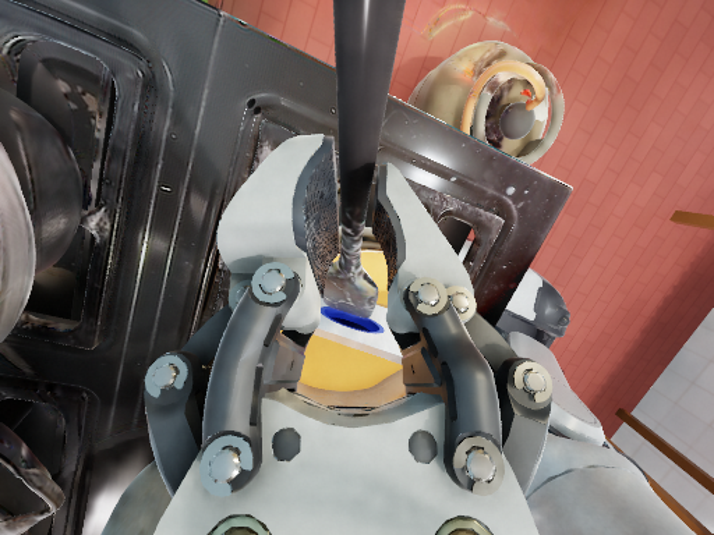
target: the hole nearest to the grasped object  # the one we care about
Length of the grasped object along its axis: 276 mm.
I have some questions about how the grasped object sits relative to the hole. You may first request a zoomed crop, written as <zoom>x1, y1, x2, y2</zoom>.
<zoom>260, 180, 460, 380</zoom>
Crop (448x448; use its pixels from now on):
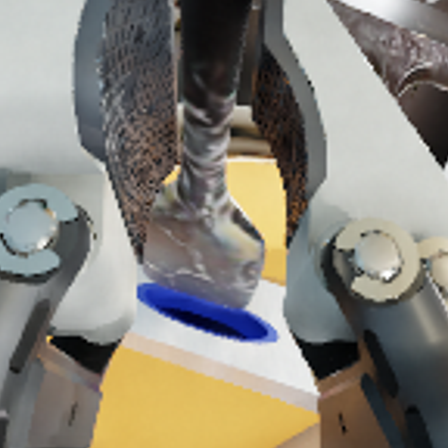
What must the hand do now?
Tilt the grasped object's back end 10° down in the image, pivoting on its leading end. Move the grasped object 0.42 cm right and 0.52 cm down in the image. Then push it straight in.
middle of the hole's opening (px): (206, 313)
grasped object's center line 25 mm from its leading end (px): (196, 266)
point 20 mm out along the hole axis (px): (210, 302)
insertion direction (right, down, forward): [-0.09, 0.34, 0.94]
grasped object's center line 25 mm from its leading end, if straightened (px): (199, 280)
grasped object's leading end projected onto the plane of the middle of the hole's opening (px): (194, 297)
